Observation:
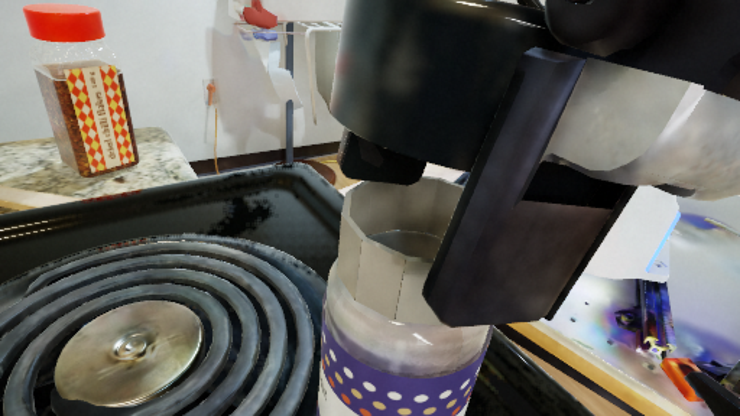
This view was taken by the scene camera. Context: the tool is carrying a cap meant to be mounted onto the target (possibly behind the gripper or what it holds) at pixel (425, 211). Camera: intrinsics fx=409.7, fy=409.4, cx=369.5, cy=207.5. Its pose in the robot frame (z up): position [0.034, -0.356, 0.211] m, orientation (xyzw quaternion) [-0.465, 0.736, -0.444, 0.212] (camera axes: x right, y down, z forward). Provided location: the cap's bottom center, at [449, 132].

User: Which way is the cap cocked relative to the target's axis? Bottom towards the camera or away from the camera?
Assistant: towards

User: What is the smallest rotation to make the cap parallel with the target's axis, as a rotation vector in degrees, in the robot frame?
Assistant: [-6, 1, 0]

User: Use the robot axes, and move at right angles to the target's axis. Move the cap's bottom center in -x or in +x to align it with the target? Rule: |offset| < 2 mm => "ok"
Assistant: +x

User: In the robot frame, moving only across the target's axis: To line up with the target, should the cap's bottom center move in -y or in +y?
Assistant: -y

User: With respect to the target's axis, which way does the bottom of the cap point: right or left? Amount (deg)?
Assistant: left, 4.8°

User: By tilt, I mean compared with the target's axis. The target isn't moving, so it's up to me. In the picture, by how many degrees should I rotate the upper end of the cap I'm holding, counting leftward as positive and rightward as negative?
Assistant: 4.8°

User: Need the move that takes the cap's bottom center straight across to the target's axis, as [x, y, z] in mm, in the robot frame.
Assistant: [8.7, -5.7, 0.0]

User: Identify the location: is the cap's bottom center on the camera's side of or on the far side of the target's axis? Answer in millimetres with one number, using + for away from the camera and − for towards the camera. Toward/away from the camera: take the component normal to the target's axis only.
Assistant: -10.3

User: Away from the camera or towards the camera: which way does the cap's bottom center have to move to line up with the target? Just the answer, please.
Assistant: away

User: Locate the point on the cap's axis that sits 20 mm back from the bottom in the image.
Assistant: [485, 12]

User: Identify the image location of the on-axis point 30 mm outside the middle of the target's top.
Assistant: [452, 81]

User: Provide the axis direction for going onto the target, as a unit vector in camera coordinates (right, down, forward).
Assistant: [-0.10, 0.85, 0.52]

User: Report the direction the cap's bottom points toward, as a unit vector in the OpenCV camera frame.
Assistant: [-0.19, 0.86, 0.47]

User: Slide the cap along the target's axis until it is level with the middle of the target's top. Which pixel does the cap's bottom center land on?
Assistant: [427, 237]

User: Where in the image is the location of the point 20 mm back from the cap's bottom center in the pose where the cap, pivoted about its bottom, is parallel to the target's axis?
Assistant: [475, 11]
